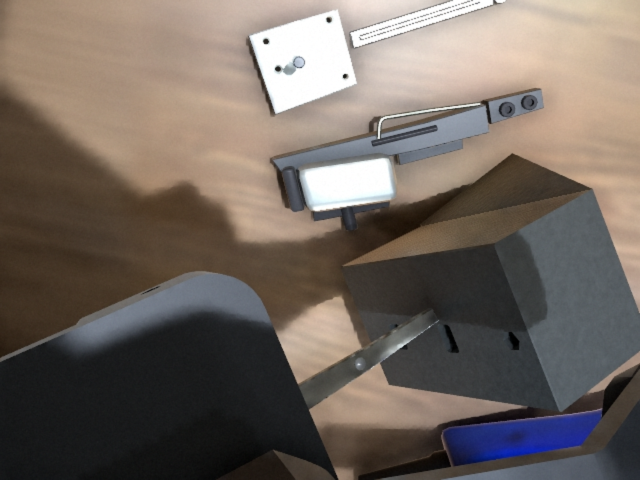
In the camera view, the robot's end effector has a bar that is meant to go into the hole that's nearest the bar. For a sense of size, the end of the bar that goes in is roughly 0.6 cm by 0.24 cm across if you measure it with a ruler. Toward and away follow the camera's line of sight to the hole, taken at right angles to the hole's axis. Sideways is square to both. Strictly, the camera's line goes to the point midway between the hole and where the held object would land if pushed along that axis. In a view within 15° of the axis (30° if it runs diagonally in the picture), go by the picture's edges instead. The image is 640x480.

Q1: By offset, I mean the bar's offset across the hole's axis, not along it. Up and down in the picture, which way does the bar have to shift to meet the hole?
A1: Down
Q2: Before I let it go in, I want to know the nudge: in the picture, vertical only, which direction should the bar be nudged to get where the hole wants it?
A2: Down
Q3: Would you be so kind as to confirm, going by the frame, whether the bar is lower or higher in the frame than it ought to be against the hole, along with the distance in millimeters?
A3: Higher, 8.9 mm
